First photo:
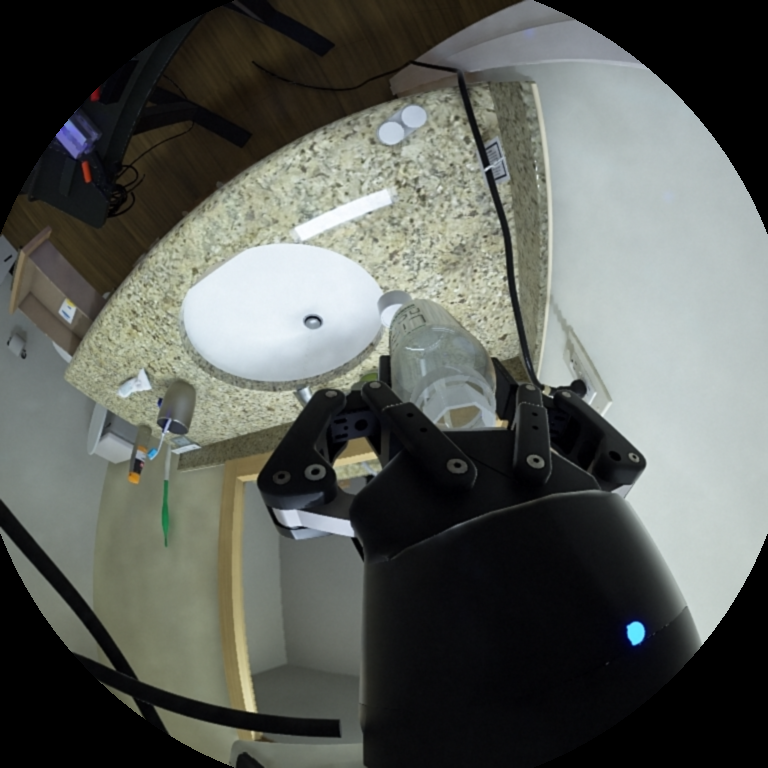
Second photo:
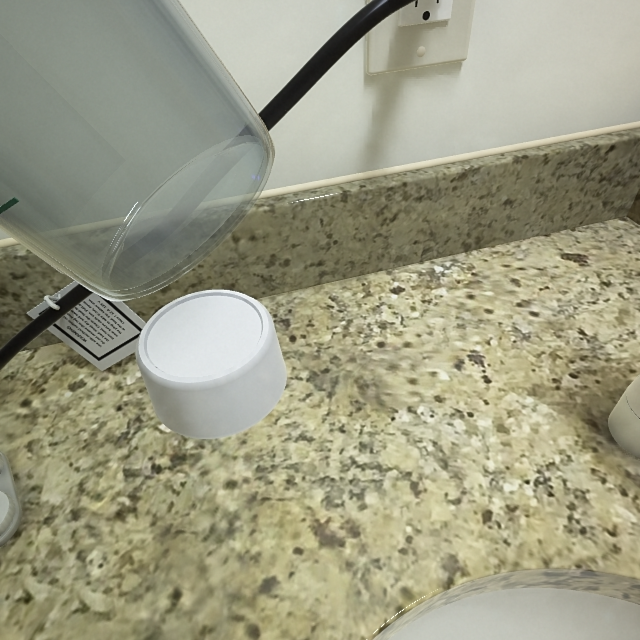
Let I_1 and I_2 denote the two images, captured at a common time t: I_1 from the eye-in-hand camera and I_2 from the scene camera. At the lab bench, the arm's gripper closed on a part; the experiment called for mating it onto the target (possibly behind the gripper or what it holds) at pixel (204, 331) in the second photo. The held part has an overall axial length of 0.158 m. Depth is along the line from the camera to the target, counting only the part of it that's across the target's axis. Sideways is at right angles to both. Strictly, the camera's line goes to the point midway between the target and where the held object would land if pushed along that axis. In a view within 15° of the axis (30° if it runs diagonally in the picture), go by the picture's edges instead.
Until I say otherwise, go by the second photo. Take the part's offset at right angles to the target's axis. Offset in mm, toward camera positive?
-18.2 mm
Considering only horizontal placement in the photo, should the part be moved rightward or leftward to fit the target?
It should be moved leftward.
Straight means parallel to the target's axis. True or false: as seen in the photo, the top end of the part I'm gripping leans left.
True
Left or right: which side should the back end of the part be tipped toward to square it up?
Right
